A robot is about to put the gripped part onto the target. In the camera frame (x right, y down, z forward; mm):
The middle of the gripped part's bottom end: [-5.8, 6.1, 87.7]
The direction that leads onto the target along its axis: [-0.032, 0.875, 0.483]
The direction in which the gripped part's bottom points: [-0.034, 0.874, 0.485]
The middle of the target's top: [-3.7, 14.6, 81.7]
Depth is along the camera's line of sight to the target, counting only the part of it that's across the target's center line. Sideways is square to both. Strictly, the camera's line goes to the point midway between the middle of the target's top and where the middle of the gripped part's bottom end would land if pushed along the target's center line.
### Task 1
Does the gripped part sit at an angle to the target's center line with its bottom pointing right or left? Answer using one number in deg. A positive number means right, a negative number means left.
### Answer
0
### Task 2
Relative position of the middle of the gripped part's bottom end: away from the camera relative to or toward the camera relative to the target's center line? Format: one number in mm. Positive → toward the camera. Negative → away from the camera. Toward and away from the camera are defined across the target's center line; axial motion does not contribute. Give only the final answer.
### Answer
-9
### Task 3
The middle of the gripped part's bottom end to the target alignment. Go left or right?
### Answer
Right
